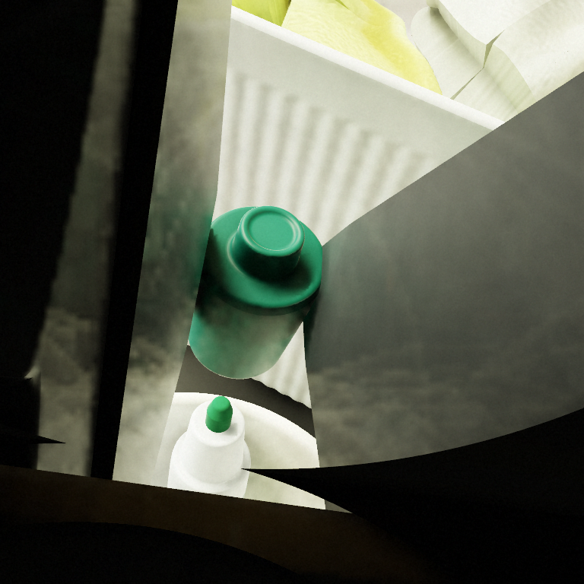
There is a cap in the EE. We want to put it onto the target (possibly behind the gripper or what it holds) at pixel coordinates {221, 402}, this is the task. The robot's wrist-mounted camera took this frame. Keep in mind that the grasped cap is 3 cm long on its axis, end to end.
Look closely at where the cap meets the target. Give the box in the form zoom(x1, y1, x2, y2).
zoom(160, 210, 390, 440)
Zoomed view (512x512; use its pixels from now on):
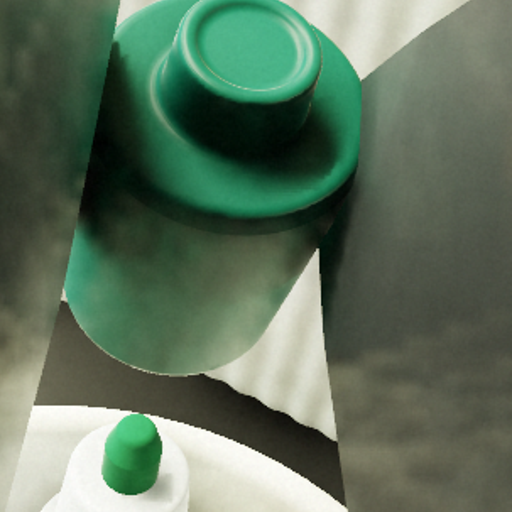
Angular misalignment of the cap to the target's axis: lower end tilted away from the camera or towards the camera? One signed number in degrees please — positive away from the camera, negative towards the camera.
+1
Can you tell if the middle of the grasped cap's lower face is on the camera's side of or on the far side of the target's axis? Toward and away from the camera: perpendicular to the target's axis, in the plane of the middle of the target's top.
far side
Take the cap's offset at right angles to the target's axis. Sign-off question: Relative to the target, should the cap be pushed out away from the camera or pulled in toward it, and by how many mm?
In toward the camera, 2.9 mm
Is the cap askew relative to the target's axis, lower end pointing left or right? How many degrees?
left, 3 degrees
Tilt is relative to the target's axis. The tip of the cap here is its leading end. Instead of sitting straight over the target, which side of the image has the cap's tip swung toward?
Left
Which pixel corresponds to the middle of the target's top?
(137, 429)
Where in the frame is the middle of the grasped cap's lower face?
(170, 282)
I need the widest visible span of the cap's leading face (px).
216 px
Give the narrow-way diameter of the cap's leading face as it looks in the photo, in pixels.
183 px
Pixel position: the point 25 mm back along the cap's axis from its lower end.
(231, 85)
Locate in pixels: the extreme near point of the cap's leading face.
(151, 377)
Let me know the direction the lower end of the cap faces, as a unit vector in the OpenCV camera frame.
[-0.22, 0.57, 0.79]
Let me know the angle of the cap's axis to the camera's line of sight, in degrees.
33 degrees
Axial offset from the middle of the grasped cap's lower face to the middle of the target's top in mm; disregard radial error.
19.5 mm
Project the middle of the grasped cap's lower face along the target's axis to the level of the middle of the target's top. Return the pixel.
(146, 401)
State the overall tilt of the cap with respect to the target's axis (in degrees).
3 degrees
